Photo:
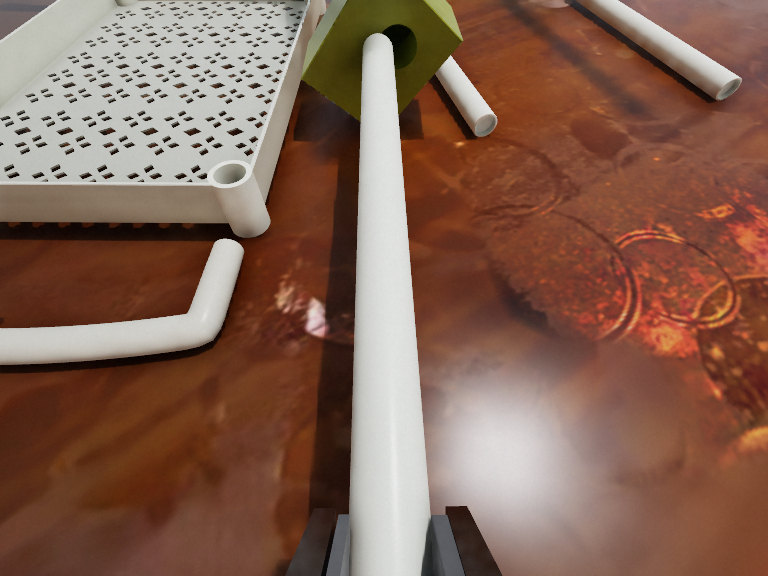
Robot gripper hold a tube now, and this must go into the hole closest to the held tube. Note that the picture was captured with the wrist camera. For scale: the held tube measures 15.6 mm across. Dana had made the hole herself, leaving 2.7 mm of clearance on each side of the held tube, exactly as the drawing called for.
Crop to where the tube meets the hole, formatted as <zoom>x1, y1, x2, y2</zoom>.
<zoom>310, 20, 430, 140</zoom>
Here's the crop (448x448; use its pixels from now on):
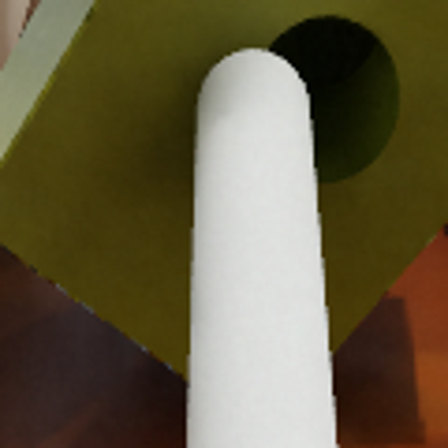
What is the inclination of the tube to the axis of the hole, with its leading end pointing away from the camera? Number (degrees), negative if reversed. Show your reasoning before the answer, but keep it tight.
Leading end at (253, 113)
50 mm back along its center line: (258, 299)
If it were straight, that would be at (261, 303)
The difference has a component of 5.1 px towards the camera
At about 8.42 px/mm, that's 5.1 / 8.42 = 0.6 mm
Its rear end leans asin(0.6 / 50) = 1° that way, so its leading end points away from the camera
Answer: 1
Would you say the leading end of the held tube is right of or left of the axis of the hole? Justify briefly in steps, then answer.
Leading end at (253, 113), hole at (325, 103)
Gap along the axis ≈ 2.2 mm
Pushed straight in, it lands at (253, 106)
Its miss has a component of 72.2 px left
Scale that way ≈ 7.14 px/mm
Offset = 72.2 / 7.14 = 10.1 mm
Answer: left
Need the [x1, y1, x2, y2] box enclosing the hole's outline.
[250, 15, 400, 183]
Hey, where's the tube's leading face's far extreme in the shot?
(259, 174)
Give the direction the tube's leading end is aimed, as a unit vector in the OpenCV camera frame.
[-0.02, -0.82, 0.58]
